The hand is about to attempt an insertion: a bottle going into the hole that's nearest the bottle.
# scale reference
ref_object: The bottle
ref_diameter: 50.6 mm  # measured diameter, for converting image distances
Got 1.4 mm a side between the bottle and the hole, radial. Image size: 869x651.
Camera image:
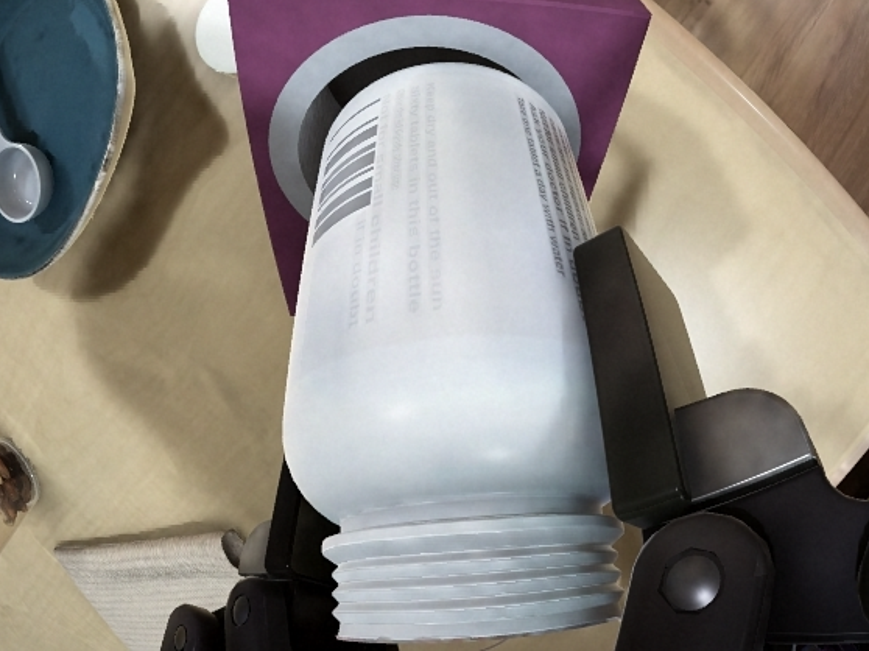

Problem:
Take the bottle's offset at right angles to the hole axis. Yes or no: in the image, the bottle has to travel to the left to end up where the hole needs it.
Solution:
Yes
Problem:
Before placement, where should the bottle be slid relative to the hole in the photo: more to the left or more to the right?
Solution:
It should be slid more to the left.
